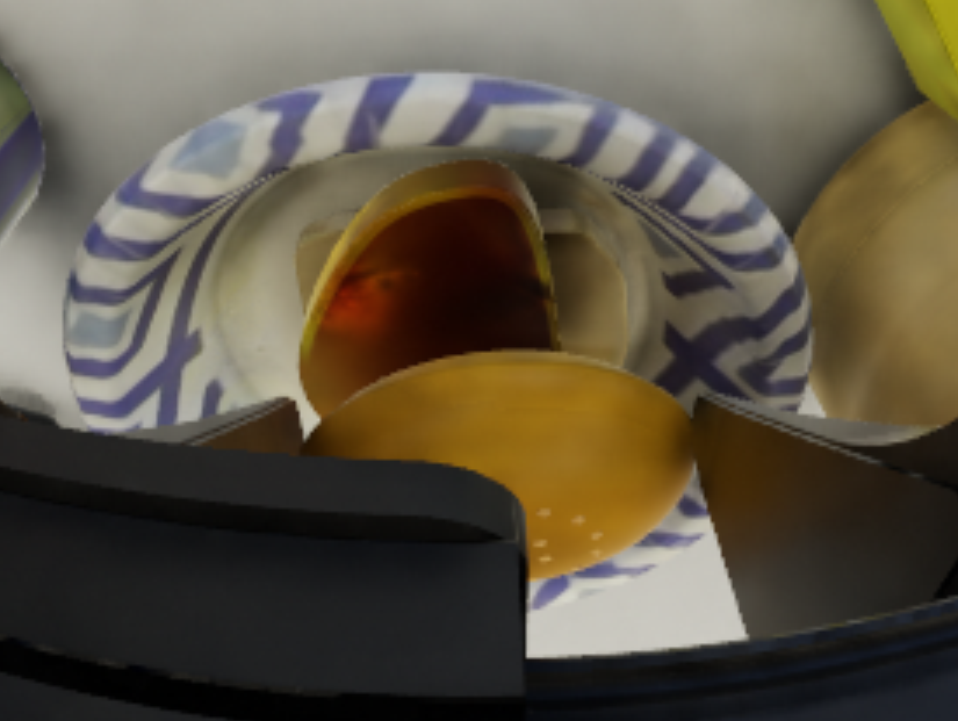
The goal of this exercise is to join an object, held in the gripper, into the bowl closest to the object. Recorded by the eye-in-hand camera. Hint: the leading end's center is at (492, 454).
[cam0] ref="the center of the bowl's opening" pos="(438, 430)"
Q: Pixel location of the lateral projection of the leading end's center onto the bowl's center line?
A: (439, 459)
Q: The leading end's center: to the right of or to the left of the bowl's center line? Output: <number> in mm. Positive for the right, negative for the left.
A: 10.0
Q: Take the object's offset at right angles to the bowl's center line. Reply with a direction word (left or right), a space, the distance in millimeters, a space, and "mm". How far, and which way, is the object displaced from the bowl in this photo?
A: right 10.0 mm
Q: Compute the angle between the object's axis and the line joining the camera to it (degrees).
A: 58°
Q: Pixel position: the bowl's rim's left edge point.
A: (115, 419)
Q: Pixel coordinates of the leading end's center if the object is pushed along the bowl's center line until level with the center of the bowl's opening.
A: (490, 425)
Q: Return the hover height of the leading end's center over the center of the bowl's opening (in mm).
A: 7.8 mm
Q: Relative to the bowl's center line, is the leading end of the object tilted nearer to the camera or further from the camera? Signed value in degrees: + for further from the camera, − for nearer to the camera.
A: -10
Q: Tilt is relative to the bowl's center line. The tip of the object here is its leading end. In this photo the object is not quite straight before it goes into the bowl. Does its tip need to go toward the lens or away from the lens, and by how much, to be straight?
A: Away from the lens, 10°
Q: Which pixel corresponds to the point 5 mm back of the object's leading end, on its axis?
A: (495, 476)
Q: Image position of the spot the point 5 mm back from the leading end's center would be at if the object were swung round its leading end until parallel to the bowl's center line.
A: (494, 473)
